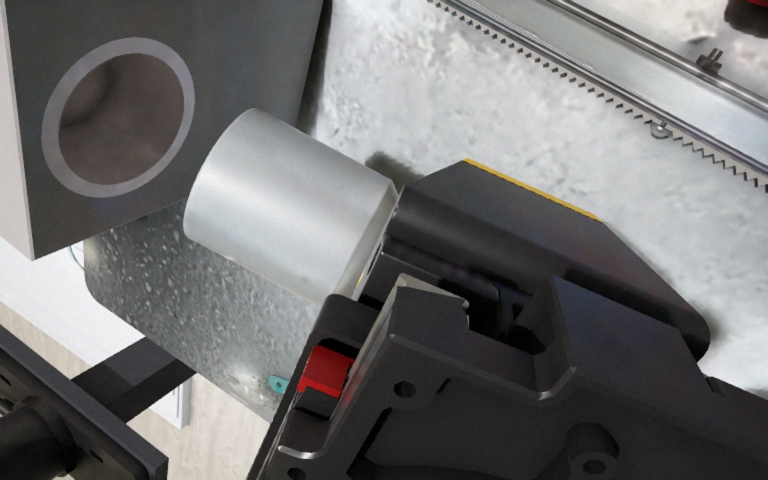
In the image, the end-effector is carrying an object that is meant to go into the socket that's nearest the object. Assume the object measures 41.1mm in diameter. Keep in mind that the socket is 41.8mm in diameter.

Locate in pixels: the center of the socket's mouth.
(127, 122)
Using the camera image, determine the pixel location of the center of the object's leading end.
(225, 173)
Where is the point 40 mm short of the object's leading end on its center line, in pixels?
(350, 240)
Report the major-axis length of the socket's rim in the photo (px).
143 px
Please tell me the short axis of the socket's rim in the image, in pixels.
112 px
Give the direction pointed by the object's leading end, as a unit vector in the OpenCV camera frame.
[-0.88, -0.47, -0.04]
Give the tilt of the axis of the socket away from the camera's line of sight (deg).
46 degrees
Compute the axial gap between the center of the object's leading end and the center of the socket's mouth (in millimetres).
36 mm
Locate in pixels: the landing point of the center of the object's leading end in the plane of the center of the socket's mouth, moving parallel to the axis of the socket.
(137, 117)
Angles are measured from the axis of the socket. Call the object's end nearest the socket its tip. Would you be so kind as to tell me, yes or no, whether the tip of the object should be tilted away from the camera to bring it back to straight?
Yes
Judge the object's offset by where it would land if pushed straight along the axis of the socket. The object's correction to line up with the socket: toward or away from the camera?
Toward
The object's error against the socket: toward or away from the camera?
Away
